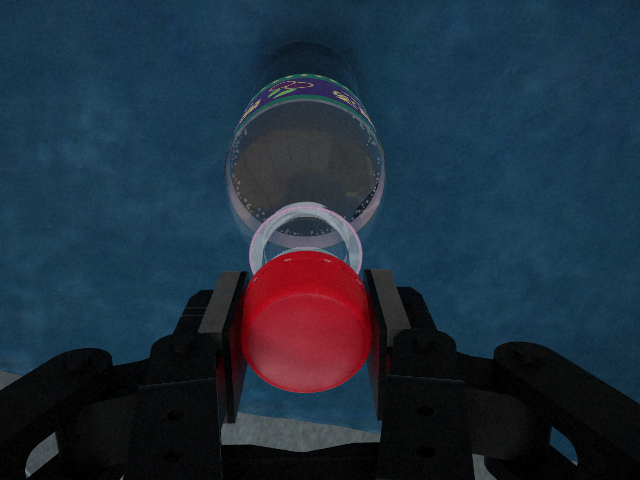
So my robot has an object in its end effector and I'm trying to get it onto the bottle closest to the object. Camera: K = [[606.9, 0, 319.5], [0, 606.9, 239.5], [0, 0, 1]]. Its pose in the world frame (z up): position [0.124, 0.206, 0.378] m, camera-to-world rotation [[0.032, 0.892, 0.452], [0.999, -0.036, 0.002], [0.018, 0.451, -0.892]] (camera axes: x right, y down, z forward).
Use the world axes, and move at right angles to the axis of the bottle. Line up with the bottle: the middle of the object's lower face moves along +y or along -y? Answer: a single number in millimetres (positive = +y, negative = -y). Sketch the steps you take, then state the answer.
Move right ≈ 0.0 mm, along [0.05, 1.00, 0.00]
Move farther from the camera ≈ 1.8 mm, along [1.00, -0.05, 0.00]
y: 0.0 × 1.0 + 1.8 × -0.05 = -0.1 mm
So: -0.1
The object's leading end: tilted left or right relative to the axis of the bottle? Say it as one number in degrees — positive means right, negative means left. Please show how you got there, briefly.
Leading end at [305, 304]
10 mm back along its center line: [306, 327]
If it were straight, that would be at [305, 328]
The difference has a component of 0.5 px right
At about 4.26 px/mm, that's 0.5 / 4.26 = 0.1 mm
Its rear end leans asin(0.1 / 10) = 1° that way, so its leading end points left
So: -1
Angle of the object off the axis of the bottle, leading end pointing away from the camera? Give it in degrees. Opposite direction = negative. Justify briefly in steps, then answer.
If it were straight, the object would be seen about 33° from end-on
It's seen about 32° from end-on
Its rear end leans 33 - 32 = 1° closer to the camera, so its leading end points farther from the camera
So: 1
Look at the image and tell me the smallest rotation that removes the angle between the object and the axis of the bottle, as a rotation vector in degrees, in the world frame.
[1, 1, 0]
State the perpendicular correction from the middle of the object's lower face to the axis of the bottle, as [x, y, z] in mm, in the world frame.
[1.8, -0.1, 0.0]
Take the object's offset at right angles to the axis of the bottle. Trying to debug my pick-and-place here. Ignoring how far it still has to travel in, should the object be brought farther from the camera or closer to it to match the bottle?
Farther
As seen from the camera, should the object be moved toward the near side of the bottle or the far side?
far
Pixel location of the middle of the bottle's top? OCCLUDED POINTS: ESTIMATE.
[306, 287]
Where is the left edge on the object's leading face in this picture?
[244, 305]
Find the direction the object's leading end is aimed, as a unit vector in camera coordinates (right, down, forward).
[-0.03, -0.44, 0.90]
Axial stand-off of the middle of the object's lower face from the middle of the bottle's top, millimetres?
11.3 mm
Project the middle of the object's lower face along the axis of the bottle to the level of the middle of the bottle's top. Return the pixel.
[305, 281]
